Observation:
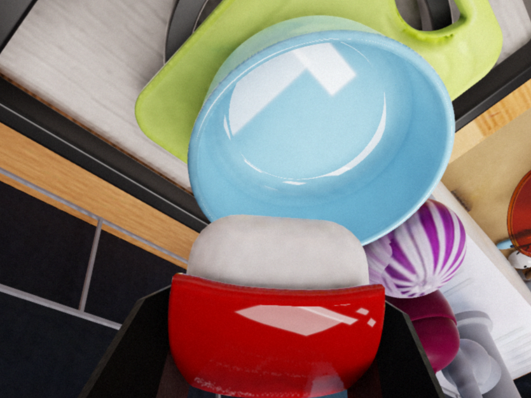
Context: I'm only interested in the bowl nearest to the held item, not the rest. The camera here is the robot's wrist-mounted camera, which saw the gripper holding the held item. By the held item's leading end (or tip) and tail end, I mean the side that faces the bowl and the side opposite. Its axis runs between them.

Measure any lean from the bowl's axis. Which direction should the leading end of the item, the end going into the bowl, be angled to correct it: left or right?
left

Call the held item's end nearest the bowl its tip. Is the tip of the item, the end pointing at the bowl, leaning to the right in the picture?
Yes

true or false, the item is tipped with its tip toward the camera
true

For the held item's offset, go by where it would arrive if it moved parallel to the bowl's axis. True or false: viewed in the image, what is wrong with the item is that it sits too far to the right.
False
